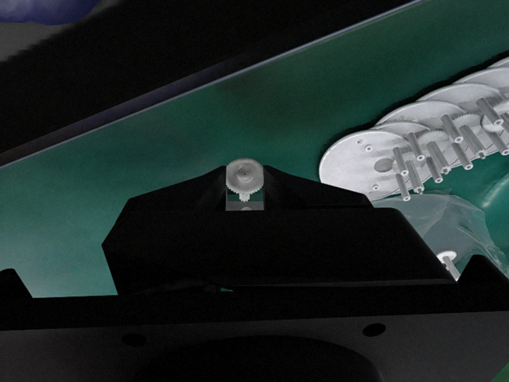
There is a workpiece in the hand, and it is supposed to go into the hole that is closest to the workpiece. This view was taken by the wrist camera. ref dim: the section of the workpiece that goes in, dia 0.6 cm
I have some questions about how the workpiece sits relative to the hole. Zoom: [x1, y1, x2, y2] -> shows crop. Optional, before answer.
[190, 140, 290, 240]
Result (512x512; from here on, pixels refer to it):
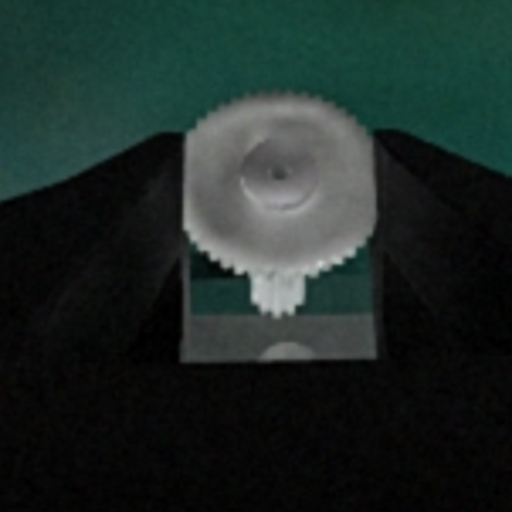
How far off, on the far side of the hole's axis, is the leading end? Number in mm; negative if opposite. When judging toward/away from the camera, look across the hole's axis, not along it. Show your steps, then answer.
Leading end at (277, 294), hole at (288, 372)
Gap along the axis ≈ 14.4 mm
Pushed straight in, it lands at (287, 345)
Its miss has a component of 27.2 px to the far side
Scale that way ≈ 7.54 px/mm
Offset = 27.2 / 7.54 = 3.6 mm
So: 3.6
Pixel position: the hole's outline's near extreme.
(293, 403)
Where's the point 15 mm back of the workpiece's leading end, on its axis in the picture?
(278, 231)
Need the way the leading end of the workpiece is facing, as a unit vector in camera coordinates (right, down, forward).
[-0.04, 0.46, 0.89]
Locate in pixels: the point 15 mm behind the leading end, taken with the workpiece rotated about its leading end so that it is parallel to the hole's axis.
(266, 231)
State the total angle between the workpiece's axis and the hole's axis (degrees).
5
